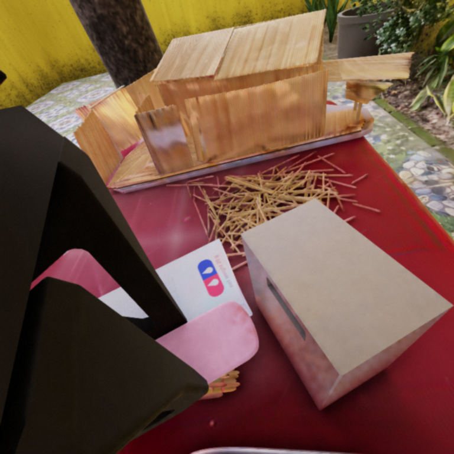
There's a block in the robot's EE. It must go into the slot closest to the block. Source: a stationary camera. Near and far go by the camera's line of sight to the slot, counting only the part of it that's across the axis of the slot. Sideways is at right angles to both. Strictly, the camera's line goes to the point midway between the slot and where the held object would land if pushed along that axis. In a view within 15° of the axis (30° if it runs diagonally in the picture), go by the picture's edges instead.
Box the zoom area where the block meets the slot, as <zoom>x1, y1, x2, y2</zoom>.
<zoom>150, 240, 360, 450</zoom>
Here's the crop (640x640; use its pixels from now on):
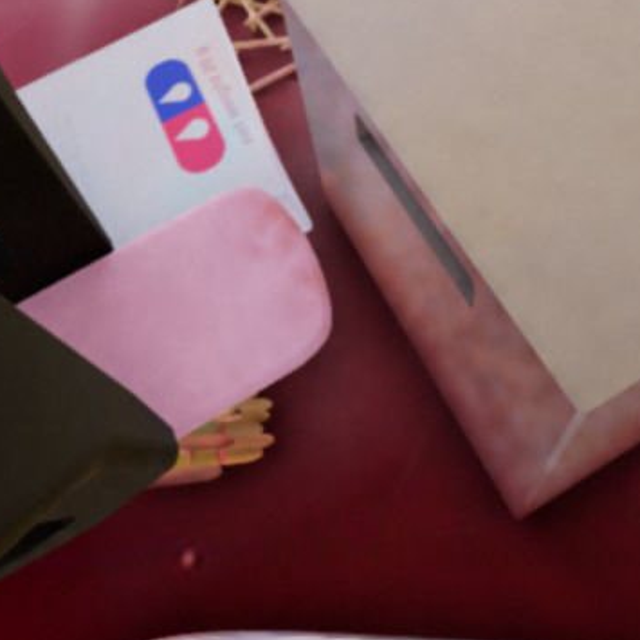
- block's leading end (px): [310, 246]
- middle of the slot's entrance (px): [408, 202]
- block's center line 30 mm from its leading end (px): [111, 359]
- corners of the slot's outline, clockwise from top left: [353, 107], [475, 283], [472, 310], [357, 139]
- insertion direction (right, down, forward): [0.90, -0.42, 0.16]
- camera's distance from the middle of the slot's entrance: 9.4 cm
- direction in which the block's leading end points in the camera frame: [0.89, -0.44, 0.14]
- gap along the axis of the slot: 12 mm
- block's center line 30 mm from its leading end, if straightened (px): [109, 355]
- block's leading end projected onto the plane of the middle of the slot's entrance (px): [384, 205]

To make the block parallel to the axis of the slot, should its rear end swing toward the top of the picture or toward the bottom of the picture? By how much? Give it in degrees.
up, 1°

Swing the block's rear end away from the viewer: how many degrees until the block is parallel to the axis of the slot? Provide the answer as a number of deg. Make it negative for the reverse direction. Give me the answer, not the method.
-1

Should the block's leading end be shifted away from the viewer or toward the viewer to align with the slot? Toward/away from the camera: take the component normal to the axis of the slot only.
toward

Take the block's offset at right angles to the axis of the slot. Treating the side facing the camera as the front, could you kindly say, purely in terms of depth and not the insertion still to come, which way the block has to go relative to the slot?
Toward the front

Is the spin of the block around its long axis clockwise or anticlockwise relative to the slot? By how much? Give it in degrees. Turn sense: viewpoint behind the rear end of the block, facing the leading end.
clockwise, 14°

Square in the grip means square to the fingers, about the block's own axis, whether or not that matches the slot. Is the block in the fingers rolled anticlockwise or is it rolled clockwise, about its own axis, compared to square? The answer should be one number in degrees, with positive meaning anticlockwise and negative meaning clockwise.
-14
